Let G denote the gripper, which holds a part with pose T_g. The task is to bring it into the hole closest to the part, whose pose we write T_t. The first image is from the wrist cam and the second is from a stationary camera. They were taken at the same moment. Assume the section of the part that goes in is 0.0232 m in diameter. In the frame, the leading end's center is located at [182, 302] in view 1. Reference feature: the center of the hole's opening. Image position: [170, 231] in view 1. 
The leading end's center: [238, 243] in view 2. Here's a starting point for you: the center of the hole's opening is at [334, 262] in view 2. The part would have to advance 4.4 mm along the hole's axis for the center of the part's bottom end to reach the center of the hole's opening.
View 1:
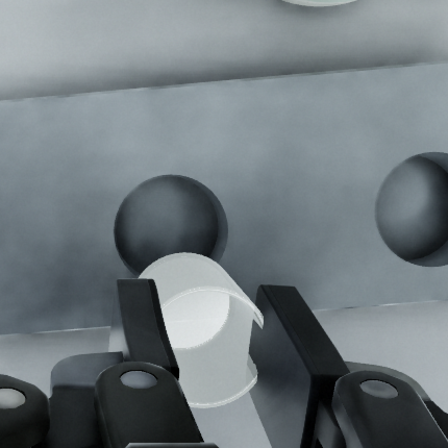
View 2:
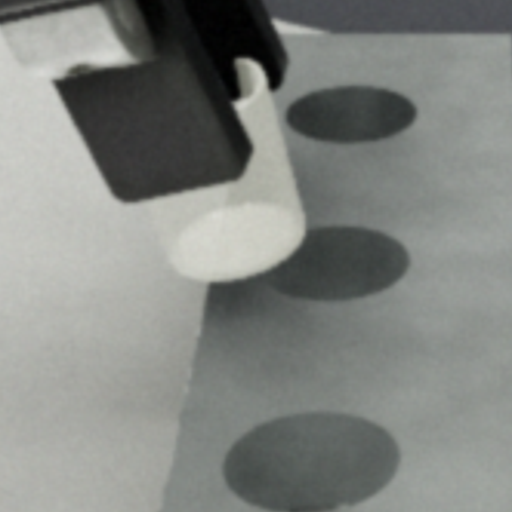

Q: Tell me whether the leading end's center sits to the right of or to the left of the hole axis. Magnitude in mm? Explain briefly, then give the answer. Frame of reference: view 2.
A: Leading end at [238, 243], hole at [334, 262]
Gap along the axis ≈ 4.4 mm
Pushed straight in, it lands at [241, 266]
Its miss has a component of 93.5 px left
Scale that way ≈ 6.18 px/mm
Offset = 93.5 / 6.18 = 15.1 mm
Answer: left, 15.1 mm
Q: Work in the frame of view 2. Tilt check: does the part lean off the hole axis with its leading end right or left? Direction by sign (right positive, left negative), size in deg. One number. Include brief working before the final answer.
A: Leading end at [238, 243]
10 mm back along its center line: [222, 193]
If it were straight, that would be at [233, 190]
The difference has a component of 11.4 px left
At about 6.41 px/mm, that's 11.4 / 6.41 = 1.8 mm
Its back end leans asin(1.8 / 10) = 10° that way, so its leading end points right
Answer: 10
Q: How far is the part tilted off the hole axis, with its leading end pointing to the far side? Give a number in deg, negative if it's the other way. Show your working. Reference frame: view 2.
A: Leading end at [238, 243]
10 mm back along its center line: [222, 193]
If it were straight, that would be at [233, 190]
The difference has a component of 1.1 px to the near side
At about 2.91 px/mm, that's 1.1 / 2.91 = 0.4 mm
Its back end leans asin(0.4 / 10) = 2° that way, so its leading end points to the far side
Answer: 2
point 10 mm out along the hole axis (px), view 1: [174, 234]
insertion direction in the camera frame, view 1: [0.03, -0.07, 1.00]
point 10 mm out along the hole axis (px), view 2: [330, 210]
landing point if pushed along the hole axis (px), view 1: [180, 300]
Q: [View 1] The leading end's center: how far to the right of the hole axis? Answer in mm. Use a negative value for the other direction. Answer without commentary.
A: 2.2
